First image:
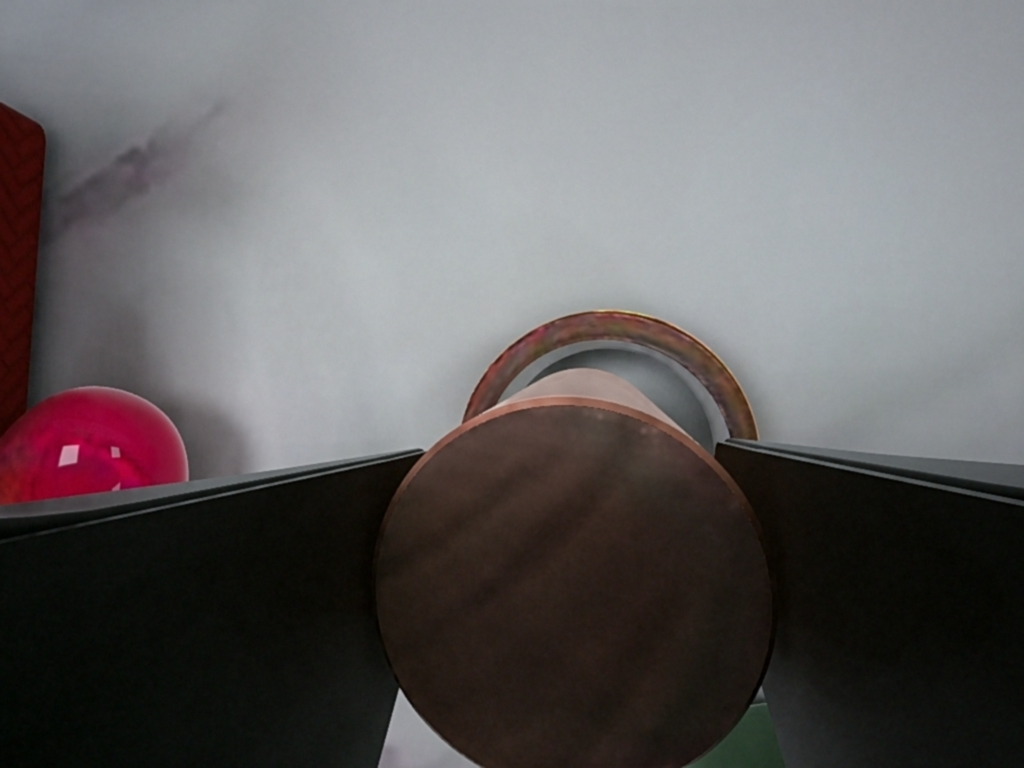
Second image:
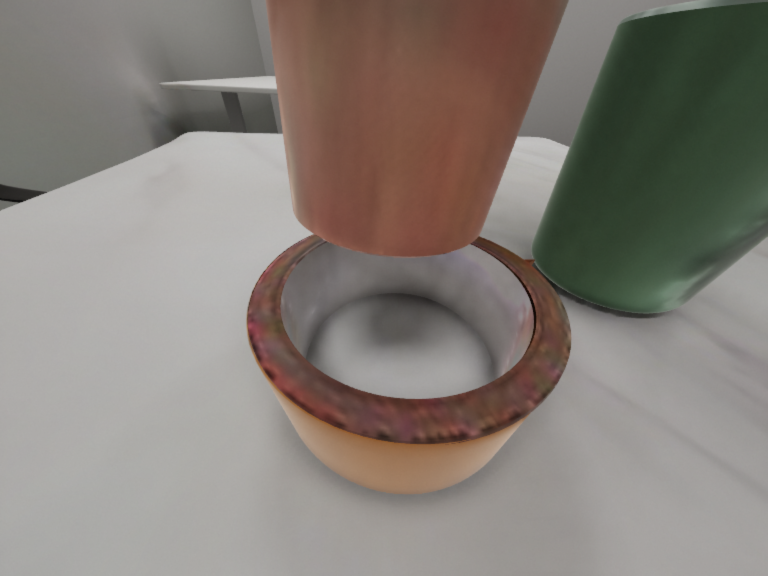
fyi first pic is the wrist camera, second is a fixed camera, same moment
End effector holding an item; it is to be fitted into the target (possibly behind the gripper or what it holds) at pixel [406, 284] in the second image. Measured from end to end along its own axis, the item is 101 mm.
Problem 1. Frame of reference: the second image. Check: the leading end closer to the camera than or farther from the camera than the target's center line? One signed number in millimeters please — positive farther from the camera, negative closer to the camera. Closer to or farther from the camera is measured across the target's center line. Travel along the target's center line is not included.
-6.1
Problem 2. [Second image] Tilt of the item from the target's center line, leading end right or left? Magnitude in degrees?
left, 4°
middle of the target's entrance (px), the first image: (603, 463)
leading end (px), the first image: (582, 448)
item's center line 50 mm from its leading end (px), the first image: (575, 489)
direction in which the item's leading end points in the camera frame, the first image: [0.14, -0.05, 0.99]
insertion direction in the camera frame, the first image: [0.15, 0.02, 0.99]
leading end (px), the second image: (388, 209)
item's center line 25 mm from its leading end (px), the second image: (404, 71)
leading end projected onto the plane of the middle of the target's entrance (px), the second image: (385, 295)
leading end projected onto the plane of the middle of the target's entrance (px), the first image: (586, 440)
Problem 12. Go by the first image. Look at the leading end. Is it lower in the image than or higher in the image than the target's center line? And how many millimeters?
higher, 7.1 mm
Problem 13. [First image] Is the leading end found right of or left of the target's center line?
left
